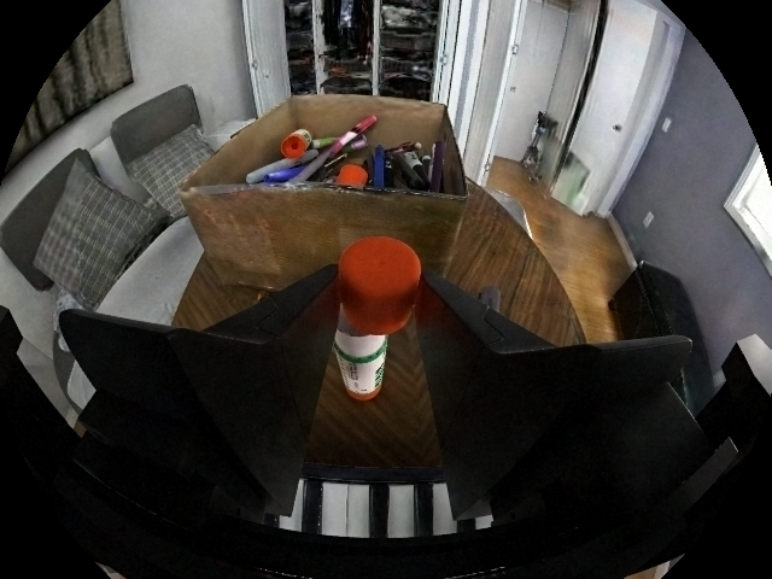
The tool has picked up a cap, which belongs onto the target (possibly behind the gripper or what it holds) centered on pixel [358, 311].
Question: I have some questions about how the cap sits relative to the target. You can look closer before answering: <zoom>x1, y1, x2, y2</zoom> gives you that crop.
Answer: <zoom>300, 230, 450, 380</zoom>
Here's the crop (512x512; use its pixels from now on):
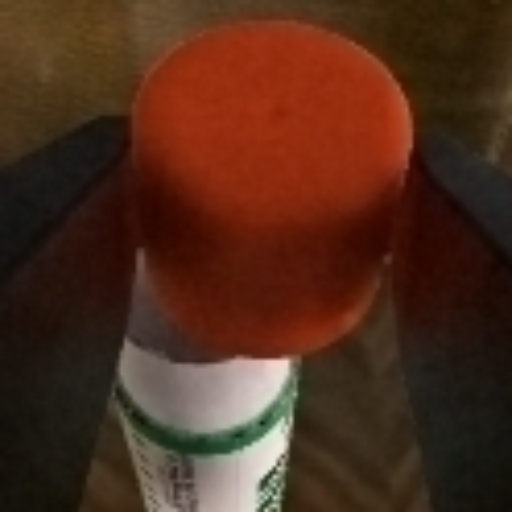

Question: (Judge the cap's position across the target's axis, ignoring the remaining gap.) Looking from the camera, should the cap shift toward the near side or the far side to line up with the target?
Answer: Far side

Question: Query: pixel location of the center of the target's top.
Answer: (198,277)

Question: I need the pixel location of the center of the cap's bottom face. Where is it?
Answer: (263,254)

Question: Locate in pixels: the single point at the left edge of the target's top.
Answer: (100,276)

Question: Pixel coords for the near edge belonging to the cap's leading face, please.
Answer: (266,360)

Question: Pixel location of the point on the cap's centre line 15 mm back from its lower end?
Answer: (269,167)

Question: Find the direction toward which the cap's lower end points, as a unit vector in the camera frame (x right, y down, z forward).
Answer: [-0.06, 0.60, 0.80]

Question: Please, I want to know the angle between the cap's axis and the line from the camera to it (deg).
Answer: 34

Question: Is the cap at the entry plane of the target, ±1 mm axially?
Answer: no

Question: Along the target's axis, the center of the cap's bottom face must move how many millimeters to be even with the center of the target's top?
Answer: 8 mm

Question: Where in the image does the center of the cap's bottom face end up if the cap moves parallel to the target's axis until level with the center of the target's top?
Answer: (261,292)

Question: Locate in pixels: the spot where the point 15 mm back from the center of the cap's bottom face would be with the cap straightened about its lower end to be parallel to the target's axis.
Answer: (267,168)
